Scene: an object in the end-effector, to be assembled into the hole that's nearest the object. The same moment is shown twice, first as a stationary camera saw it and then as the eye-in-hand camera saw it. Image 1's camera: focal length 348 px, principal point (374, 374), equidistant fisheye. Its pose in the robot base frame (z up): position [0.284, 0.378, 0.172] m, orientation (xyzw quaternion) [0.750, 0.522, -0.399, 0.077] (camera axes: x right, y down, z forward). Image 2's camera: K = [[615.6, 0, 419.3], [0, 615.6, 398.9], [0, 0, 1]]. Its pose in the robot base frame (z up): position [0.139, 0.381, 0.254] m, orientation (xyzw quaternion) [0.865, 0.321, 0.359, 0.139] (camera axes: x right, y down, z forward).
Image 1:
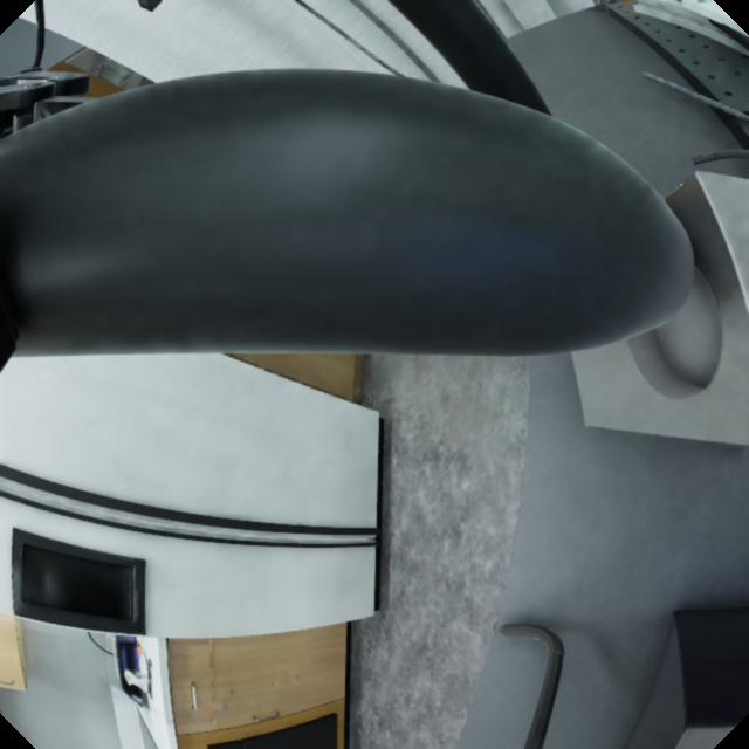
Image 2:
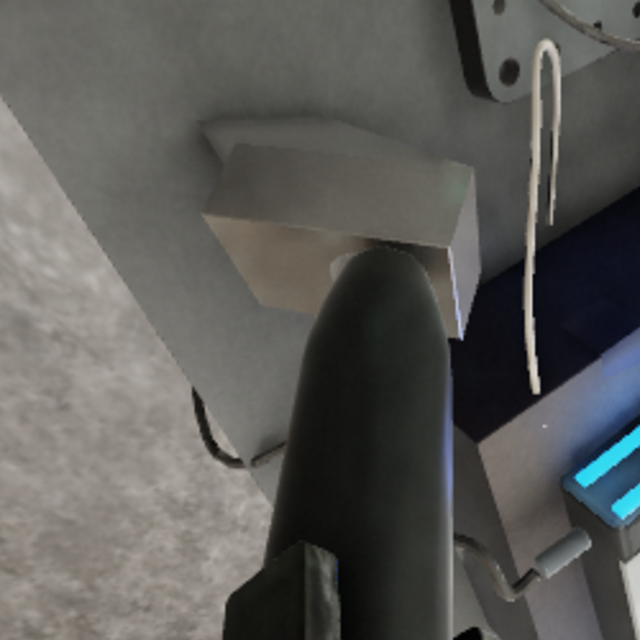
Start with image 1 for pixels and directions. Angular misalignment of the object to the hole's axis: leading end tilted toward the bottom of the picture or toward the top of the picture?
down
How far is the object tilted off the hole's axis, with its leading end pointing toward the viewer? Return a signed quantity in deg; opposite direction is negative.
-13
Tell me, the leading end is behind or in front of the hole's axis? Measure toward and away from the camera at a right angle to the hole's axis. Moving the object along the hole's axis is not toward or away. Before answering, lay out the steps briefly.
Image 1: leading end at (649, 268), hole at (666, 325)
Image 2: leading end at (385, 277), hole at (381, 286)
Let g be the gap along the axis, d the offset away from image 1's camera, and s the offset downward in image 1
s ≈ -12.6 mm
In image 1 it looks 0.4 mm out along the axis: 0.72 g + 0.69 d + 0.07 s = 0.4
In image 2 it looks 0.2 mm across the axis (right is positive): -0.98 d + 0.22 s = 0.2
Solving: g = 4.7 mm, d = -3.0 mm
Final answer: in front
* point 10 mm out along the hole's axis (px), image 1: (635, 333)
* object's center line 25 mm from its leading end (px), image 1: (562, 243)
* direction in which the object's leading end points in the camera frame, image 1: [0.99, 0.01, 0.16]
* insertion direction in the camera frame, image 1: [0.97, -0.21, -0.08]
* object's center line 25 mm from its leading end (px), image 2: (379, 342)
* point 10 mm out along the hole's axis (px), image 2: (372, 312)
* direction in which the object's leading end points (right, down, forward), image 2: [0.03, -0.81, 0.58]
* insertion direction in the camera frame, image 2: [0.26, -0.89, 0.37]
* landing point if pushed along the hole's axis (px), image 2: (389, 265)
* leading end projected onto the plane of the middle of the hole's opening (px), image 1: (663, 266)
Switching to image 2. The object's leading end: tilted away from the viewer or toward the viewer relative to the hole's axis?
away
